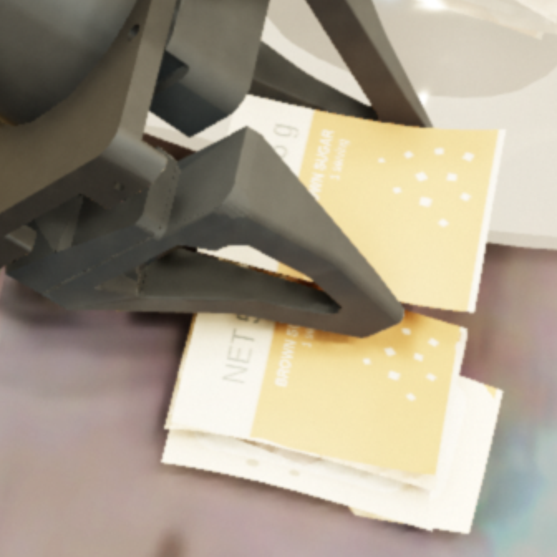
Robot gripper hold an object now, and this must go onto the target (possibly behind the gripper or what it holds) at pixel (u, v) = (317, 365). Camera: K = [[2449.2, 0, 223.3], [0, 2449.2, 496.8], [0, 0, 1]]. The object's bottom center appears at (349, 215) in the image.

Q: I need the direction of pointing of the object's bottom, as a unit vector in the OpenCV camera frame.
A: [-0.08, 0.48, 0.87]
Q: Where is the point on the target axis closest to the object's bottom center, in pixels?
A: (335, 310)
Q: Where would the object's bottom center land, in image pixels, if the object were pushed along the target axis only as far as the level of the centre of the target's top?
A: (331, 272)
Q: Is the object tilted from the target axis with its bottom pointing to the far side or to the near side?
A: Far side
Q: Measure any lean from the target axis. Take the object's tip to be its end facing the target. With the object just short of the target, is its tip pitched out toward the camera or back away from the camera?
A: Back away from the camera
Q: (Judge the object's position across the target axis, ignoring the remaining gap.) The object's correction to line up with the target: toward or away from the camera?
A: Toward
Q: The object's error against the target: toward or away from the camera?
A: Away
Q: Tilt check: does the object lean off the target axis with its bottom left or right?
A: Right
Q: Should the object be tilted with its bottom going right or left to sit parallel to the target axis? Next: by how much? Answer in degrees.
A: 3° left
